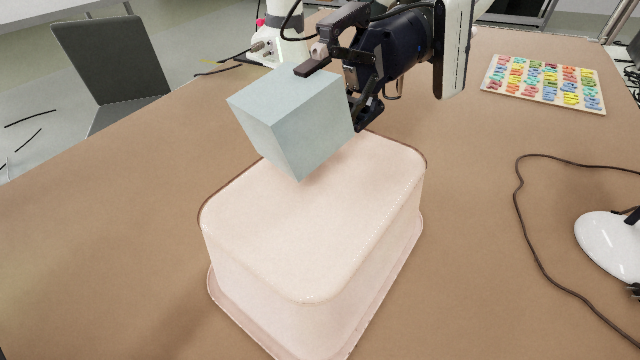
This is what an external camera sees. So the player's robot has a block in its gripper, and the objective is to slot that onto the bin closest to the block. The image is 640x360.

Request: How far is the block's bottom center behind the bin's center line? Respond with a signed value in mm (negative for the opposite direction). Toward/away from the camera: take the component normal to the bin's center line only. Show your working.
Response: Bottom at [304, 144], bin at [321, 183]
Gap along the axis ≈ 42.1 mm
Pushed straight on, it lands at [306, 170]
Its miss has a component of 13.8 px away from the viewer
Scale that way ≈ 0.53 px/mm
Offset = 13.8 / 0.53 = 26.0 mm
Final answer: 26.0
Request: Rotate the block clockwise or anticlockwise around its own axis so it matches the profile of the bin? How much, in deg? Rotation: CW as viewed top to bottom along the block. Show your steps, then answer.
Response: Across its bottom, its midline runs from [276, 167] to [330, 123]
Matched to the bin, that would run from [281, 169] to [325, 121]
So it's rolled about 12° clockwise
Final answer: 12 degrees anticlockwise
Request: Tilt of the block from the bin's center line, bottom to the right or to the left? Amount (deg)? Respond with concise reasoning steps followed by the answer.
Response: Bottom at [304, 144]
50 mm back along its center line: [290, 111]
If it were straight, that would be at [301, 108]
The difference has a component of 11.6 px to the left
At about 0.91 px/mm, that's 11.6 / 0.91 = 12.7 mm
Its top leans asin(12.7 / 50) = 15° that way, so its bottom points to the right
Final answer: 15 degrees right
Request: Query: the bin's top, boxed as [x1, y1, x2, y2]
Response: [204, 121, 419, 295]
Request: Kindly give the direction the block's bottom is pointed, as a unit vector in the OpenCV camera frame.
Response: [0.27, 0.64, 0.72]
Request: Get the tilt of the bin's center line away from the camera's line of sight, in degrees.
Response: 45
